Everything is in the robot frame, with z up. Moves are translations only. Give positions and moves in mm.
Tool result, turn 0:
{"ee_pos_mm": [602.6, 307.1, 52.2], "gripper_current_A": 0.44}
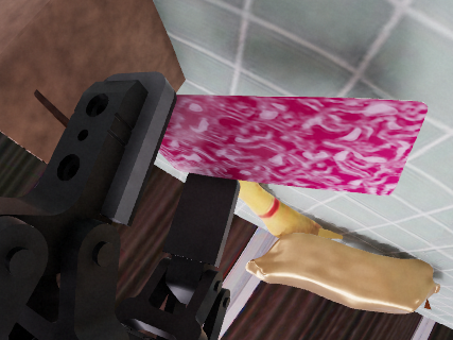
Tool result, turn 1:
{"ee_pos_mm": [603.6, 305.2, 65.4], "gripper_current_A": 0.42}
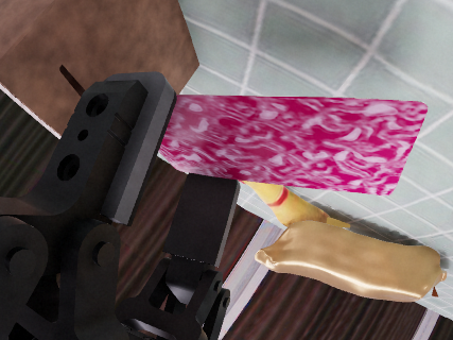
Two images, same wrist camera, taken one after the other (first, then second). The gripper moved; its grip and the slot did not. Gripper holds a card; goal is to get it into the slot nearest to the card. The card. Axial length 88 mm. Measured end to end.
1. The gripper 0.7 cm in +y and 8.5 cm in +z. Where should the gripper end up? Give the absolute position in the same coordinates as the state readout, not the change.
[603.6, 312.2, 150.4]

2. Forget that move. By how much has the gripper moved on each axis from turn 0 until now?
[1.0, -1.9, 13.2]
